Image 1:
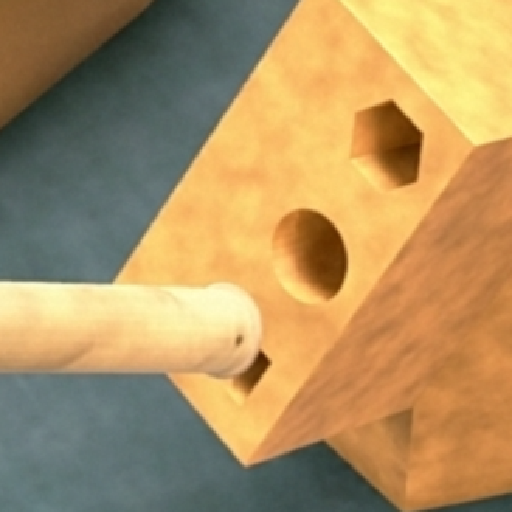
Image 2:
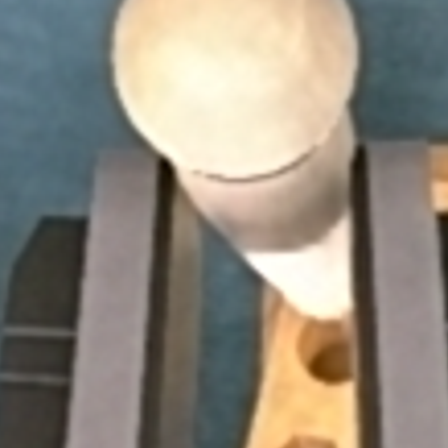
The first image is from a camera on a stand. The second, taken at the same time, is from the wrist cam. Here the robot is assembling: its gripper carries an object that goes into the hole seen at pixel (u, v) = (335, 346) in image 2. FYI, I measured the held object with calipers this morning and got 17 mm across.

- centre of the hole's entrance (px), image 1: [309, 256]
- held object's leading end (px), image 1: [222, 331]
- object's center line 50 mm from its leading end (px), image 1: [53, 328]
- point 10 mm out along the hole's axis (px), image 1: [274, 266]
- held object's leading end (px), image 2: [321, 276]
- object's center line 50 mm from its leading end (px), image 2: [314, 260]
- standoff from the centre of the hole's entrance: 21.6 mm
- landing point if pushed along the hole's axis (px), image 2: [327, 303]
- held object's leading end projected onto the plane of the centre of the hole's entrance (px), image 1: [297, 308]
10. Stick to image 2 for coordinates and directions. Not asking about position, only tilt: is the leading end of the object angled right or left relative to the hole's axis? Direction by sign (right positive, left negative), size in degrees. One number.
-1
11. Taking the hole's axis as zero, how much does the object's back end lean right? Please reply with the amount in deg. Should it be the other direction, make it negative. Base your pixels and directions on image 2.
1
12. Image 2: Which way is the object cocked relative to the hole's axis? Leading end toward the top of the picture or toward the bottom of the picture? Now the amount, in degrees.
up, 13°
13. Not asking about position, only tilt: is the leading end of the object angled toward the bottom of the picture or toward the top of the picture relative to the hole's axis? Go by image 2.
up
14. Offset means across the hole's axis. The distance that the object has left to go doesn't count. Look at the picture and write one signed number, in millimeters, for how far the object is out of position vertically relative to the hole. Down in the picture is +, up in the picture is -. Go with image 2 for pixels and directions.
-10.4 mm
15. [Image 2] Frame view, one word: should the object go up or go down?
down
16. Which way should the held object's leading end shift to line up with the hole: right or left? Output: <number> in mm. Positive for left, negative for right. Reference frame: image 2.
-1.7
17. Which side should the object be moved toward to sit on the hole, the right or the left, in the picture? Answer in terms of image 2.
right
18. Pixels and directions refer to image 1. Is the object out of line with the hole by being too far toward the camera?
No
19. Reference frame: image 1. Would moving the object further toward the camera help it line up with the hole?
Yes
